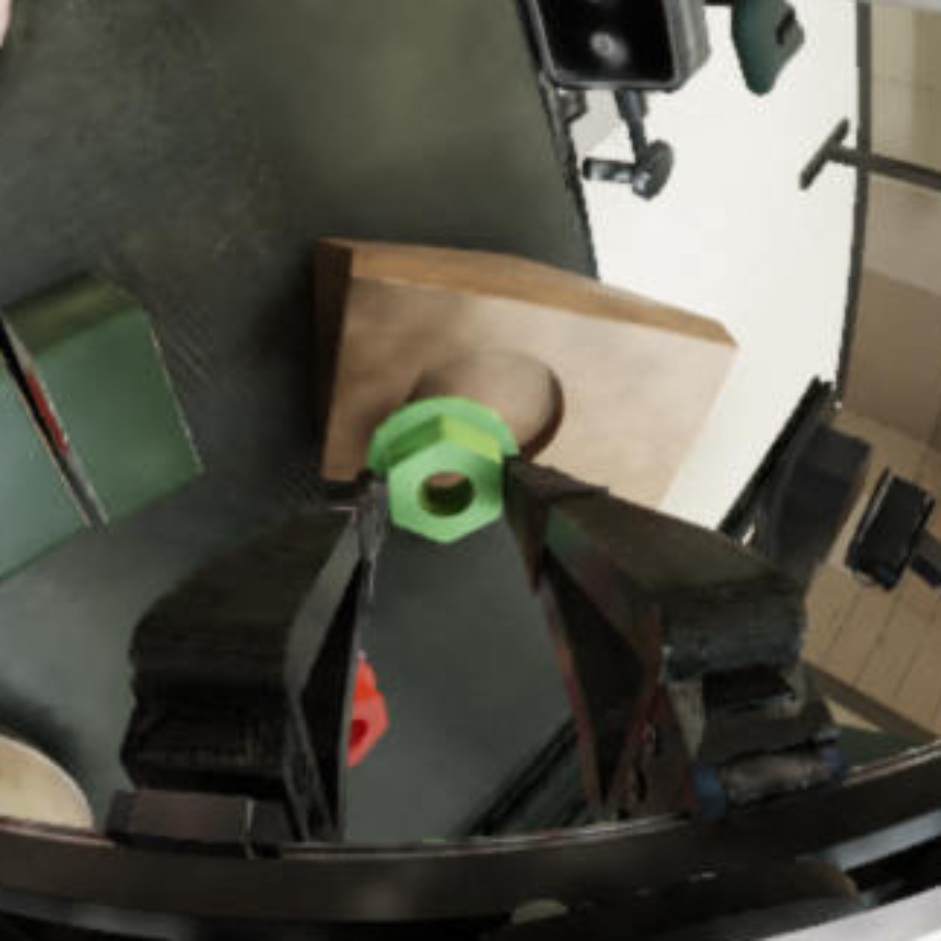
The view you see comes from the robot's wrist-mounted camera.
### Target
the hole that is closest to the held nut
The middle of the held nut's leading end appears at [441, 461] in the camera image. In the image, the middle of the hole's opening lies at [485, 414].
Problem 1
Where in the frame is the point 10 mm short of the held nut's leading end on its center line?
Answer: [444, 486]
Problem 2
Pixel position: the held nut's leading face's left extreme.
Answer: [367, 471]
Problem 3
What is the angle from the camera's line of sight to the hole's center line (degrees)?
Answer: 37
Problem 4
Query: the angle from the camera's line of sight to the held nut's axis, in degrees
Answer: 34
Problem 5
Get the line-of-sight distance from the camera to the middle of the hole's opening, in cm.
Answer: 17.1 cm
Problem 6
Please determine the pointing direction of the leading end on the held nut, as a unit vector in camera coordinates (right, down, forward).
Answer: [-0.04, -0.52, 0.85]
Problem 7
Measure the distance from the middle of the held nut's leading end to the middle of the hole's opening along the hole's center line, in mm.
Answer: 16
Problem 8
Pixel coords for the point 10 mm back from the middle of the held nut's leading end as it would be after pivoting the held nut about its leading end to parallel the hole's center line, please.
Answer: [444, 490]
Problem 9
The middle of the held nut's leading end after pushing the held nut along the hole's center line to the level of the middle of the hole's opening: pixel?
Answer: [438, 419]
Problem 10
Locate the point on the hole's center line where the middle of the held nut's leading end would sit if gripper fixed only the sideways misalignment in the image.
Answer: [492, 455]
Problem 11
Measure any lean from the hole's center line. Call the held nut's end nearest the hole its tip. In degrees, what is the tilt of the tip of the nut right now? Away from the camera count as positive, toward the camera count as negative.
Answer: +6°
